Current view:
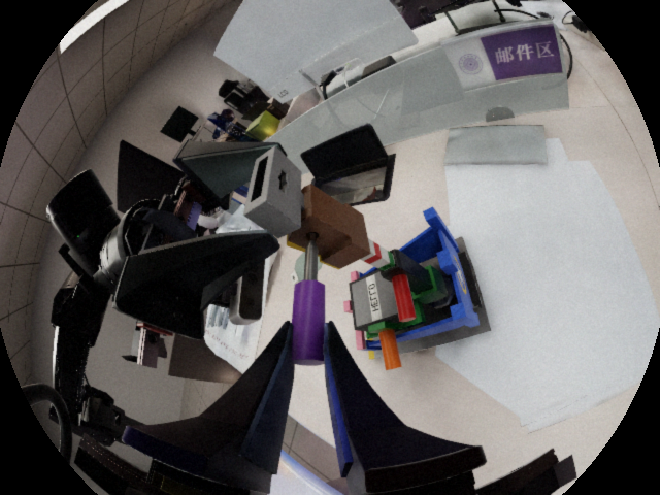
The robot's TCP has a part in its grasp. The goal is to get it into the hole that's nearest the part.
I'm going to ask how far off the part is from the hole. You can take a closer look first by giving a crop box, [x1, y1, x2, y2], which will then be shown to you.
[260, 210, 370, 320]
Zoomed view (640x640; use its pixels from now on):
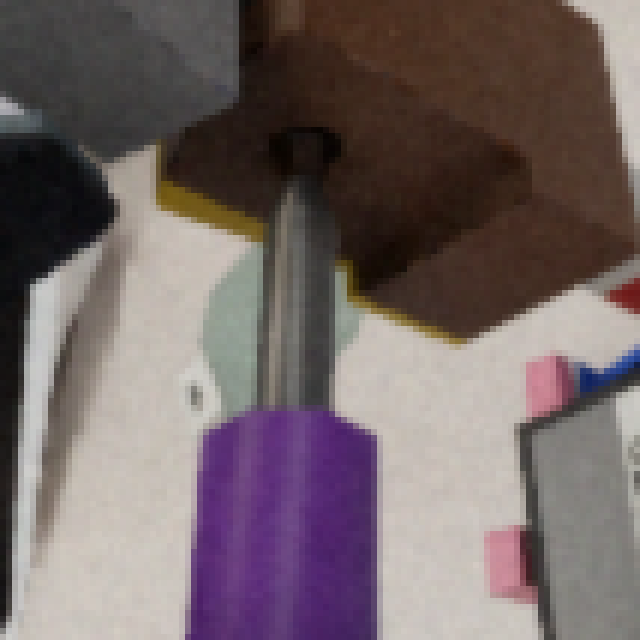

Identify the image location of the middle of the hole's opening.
(305, 154)

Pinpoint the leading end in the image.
(303, 184)

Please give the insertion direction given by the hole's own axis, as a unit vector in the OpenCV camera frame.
[-0.07, -0.84, 0.53]

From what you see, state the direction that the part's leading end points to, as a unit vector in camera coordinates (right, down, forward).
[-0.01, -0.78, 0.63]

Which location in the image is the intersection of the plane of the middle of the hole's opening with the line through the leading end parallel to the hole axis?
(303, 174)

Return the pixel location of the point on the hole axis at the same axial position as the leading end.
(305, 163)

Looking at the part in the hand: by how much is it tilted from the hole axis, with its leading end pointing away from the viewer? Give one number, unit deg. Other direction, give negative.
7

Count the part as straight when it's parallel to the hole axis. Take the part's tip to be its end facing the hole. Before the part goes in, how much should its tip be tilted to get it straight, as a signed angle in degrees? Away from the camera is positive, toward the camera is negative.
-7°

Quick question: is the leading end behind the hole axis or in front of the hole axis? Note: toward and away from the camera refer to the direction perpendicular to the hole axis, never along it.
Behind

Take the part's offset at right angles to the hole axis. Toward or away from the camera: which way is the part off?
Away from the camera

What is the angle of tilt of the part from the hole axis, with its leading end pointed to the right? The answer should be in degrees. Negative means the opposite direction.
4

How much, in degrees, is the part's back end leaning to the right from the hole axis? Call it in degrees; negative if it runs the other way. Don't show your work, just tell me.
-4
